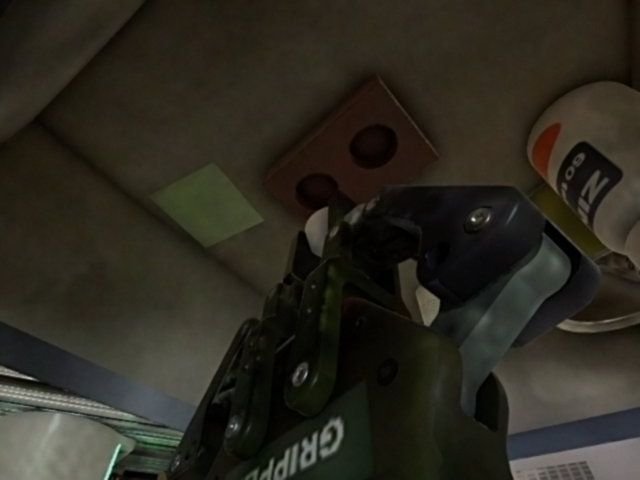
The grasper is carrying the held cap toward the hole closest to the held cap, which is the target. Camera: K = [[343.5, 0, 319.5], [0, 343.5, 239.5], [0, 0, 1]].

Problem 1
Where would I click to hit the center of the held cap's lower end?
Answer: (328, 223)
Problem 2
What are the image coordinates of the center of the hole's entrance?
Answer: (316, 192)
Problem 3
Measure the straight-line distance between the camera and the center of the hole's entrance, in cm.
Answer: 20.2 cm
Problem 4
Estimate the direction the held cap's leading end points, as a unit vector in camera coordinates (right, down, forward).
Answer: [-0.27, -0.72, 0.64]
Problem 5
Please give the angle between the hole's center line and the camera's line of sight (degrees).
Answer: 34.9
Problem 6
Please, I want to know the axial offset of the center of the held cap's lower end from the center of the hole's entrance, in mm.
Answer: 35.5
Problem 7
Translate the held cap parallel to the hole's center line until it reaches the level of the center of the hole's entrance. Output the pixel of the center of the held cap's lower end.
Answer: (326, 183)
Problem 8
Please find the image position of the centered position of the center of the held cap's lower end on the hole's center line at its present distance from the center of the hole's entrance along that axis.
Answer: (317, 232)
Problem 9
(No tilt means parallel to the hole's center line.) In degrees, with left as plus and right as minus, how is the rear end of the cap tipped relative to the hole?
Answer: -14.2°
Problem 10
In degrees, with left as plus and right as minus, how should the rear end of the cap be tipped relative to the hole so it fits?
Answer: +14.2°
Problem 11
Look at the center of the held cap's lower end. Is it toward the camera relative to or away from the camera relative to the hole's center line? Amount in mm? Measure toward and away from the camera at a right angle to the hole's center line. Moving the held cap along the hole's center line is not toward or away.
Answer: 5.6 mm toward
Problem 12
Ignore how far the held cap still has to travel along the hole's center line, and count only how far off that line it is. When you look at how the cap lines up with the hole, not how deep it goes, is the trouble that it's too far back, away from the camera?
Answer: No
